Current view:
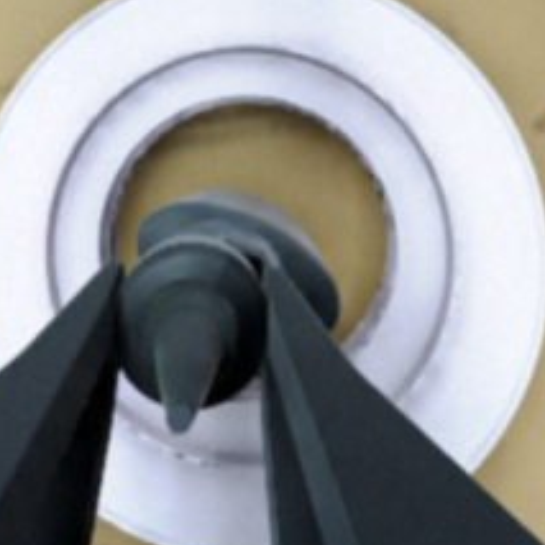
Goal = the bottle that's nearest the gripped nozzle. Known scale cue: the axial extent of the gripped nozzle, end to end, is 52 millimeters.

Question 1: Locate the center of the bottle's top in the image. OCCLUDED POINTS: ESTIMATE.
(230, 295)
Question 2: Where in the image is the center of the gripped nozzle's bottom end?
(193, 306)
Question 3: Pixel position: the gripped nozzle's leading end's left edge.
(122, 306)
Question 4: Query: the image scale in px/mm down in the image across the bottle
5.4
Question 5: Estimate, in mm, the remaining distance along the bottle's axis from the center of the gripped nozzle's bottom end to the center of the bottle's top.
Hard to tell when looking along the axis: about 0 to 13 mm. A side view would settle it.
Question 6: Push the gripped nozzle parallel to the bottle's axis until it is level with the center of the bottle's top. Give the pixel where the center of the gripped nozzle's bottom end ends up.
(195, 301)
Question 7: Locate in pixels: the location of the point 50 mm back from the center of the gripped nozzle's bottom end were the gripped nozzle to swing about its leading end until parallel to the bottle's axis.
(130, 426)
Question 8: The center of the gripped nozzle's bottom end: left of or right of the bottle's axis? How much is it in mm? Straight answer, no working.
left, 6.7 mm
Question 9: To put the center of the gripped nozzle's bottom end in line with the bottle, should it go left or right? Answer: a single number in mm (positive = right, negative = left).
+6.7
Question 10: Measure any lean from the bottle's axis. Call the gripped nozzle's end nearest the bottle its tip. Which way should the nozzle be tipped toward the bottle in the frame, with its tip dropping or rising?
rising
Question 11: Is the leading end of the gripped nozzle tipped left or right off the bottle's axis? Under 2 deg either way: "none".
left
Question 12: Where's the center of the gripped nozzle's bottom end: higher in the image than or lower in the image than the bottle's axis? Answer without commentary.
lower
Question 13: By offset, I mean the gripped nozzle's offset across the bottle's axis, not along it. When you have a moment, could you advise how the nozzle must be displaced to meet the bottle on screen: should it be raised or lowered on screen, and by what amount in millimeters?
Raised, 1.4 mm
